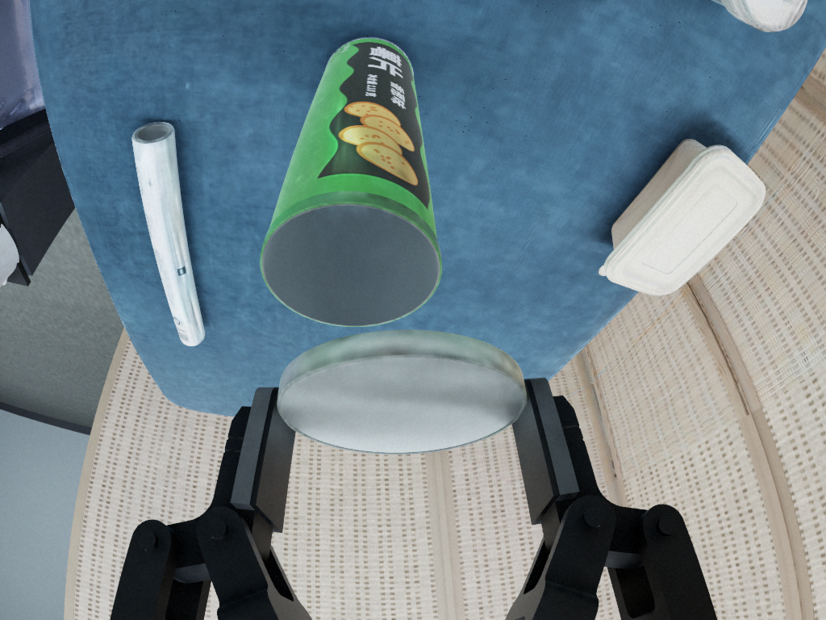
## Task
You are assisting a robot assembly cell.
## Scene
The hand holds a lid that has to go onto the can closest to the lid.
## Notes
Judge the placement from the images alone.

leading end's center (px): (401, 397)
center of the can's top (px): (350, 275)
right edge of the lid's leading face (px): (517, 395)
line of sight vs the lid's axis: 65.1 deg
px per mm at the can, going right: 2.7
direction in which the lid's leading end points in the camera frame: [-0.04, -0.80, 0.60]
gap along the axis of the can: 50.7 mm
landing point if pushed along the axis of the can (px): (396, 267)
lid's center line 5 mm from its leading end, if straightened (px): (402, 413)
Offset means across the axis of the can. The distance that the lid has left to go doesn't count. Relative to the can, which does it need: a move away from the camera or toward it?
away
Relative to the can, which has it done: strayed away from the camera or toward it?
toward
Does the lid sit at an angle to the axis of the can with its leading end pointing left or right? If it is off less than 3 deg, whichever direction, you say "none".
none
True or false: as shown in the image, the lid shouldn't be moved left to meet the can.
False
